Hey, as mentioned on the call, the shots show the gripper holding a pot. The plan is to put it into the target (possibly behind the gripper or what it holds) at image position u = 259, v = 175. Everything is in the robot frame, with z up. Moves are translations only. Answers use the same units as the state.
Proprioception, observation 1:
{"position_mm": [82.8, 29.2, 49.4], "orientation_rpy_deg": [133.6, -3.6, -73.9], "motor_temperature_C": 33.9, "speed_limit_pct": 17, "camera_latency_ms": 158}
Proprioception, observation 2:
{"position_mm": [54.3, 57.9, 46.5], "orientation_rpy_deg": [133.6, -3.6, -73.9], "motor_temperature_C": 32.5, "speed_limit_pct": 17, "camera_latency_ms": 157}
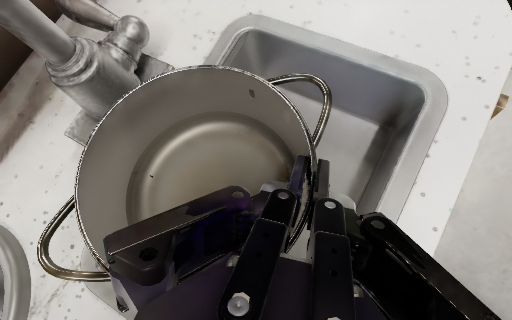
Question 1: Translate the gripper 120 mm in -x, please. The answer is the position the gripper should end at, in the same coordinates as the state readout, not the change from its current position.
[-65.7, 57.9, 46.5]
